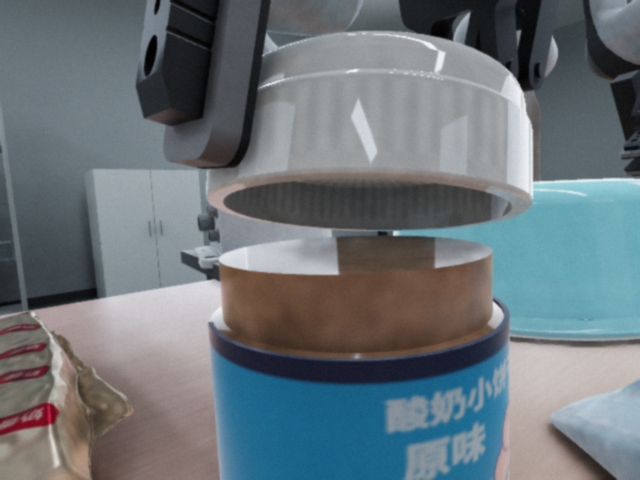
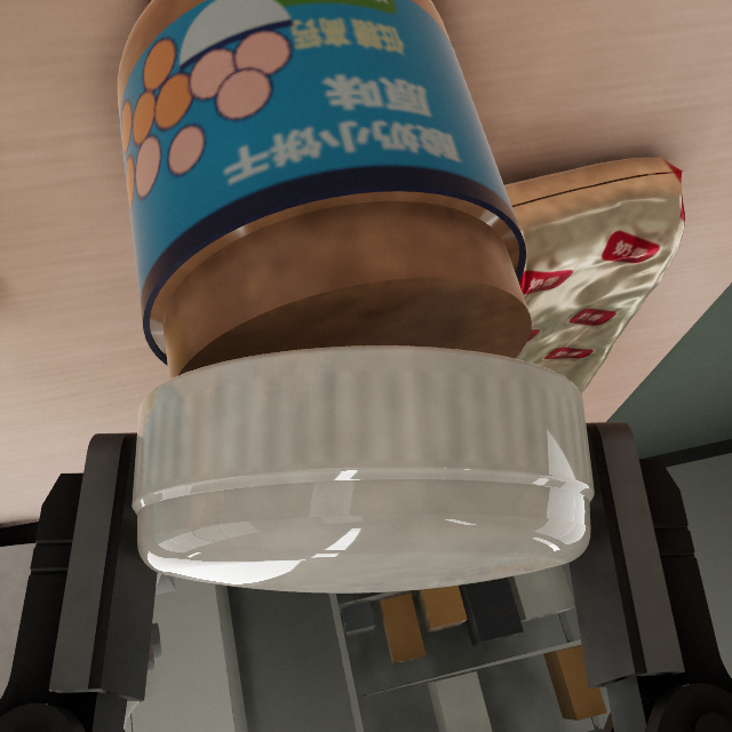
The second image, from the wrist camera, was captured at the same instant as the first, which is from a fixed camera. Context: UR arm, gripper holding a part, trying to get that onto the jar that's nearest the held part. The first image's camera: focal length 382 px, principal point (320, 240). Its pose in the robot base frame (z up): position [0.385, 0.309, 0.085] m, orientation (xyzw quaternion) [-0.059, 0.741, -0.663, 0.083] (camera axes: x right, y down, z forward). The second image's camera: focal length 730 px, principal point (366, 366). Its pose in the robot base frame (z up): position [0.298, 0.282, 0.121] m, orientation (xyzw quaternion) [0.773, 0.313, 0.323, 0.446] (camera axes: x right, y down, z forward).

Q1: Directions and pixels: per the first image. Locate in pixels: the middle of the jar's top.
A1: (351, 248)
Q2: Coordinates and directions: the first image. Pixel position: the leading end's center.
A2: (361, 213)
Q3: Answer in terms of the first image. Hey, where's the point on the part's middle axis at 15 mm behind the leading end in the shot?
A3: (363, 150)
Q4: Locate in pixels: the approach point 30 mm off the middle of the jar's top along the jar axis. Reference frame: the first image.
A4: (347, 120)
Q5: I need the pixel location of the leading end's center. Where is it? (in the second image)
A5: (361, 416)
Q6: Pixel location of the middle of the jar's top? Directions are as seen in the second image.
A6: (356, 376)
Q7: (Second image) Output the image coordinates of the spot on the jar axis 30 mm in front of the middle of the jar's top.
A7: (397, 548)
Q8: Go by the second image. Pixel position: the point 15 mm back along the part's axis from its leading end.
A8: (364, 509)
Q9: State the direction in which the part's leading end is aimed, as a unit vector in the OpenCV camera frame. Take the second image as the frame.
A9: [-0.03, -0.95, 0.31]
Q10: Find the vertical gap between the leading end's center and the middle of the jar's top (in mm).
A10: 8
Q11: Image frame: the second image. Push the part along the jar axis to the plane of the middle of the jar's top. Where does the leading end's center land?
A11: (350, 370)
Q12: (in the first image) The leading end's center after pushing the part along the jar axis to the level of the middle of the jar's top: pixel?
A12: (362, 249)
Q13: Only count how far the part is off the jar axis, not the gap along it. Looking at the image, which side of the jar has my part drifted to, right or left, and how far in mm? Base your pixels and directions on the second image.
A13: Left, 1 mm
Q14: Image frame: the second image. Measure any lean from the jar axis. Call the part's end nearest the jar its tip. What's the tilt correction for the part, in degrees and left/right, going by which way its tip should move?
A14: 12° left
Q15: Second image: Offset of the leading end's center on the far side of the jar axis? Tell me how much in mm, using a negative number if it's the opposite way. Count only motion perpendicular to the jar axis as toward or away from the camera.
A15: -3
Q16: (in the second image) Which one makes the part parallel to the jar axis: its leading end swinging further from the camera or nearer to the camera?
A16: further
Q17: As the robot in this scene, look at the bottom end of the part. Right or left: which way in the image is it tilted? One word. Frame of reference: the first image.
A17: left
